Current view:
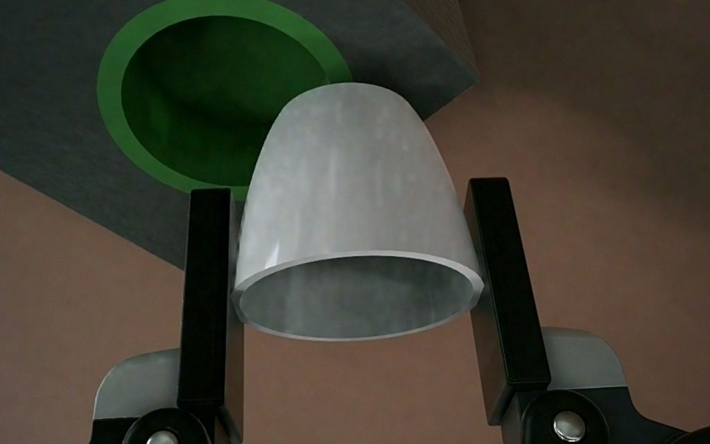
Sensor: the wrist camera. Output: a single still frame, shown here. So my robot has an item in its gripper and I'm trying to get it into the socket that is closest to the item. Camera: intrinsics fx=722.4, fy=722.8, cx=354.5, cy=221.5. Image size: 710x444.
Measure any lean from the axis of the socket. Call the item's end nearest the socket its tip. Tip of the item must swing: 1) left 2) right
2
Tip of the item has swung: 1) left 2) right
1
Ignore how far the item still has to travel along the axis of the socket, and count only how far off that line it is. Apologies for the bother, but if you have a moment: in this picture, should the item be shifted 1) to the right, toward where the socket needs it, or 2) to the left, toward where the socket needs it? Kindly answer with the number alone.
2
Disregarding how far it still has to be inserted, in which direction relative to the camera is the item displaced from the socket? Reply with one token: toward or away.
toward
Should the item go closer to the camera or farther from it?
Farther
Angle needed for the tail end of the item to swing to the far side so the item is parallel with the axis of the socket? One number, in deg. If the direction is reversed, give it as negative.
-17
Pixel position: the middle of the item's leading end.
(346, 125)
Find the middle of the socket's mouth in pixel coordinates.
(229, 109)
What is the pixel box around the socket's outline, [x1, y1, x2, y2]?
[120, 15, 334, 186]
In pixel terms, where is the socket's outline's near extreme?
(225, 15)
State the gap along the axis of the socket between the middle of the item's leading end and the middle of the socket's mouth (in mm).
7.5 mm
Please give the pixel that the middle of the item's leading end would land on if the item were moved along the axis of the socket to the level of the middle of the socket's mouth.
(344, 101)
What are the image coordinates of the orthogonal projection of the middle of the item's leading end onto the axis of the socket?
(227, 133)
